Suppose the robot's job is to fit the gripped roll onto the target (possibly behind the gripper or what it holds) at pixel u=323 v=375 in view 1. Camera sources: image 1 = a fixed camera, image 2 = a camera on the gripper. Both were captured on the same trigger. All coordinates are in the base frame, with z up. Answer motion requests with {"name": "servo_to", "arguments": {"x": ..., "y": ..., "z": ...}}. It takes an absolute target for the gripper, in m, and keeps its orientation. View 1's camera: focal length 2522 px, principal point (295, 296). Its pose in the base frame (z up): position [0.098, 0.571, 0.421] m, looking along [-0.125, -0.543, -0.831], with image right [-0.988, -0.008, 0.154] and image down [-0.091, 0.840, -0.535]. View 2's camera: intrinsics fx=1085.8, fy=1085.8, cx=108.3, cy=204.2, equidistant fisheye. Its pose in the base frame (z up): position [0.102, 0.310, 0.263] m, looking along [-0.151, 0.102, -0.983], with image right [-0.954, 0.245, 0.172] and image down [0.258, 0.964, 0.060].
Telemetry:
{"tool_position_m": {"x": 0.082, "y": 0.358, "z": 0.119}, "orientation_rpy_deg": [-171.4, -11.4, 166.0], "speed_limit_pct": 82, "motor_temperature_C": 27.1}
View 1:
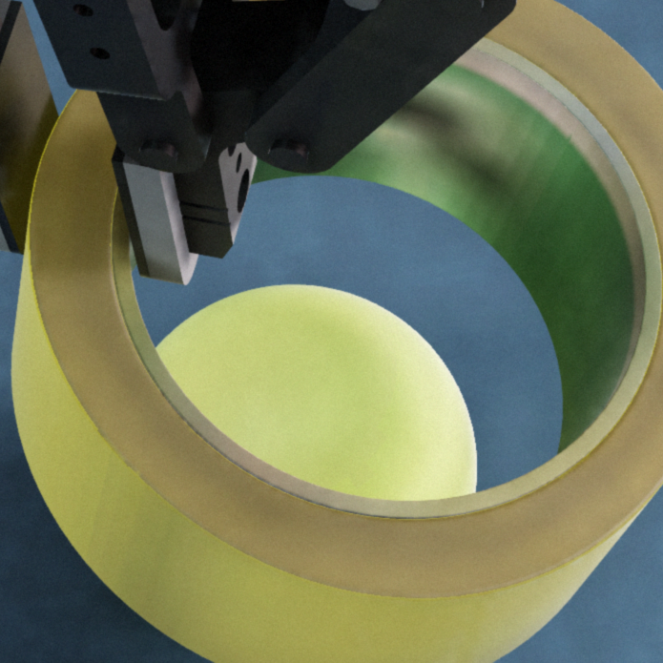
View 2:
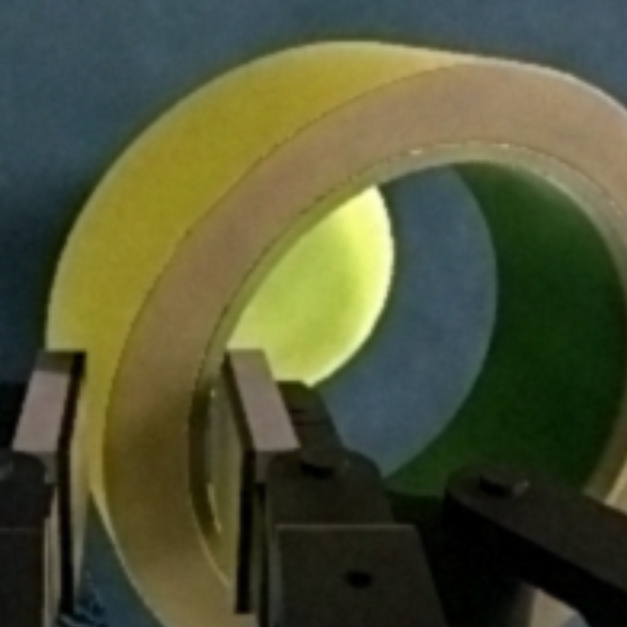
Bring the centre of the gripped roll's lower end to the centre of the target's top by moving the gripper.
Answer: {"name": "servo_to", "arguments": {"x": 0.082, "y": 0.350, "z": 0.108}}
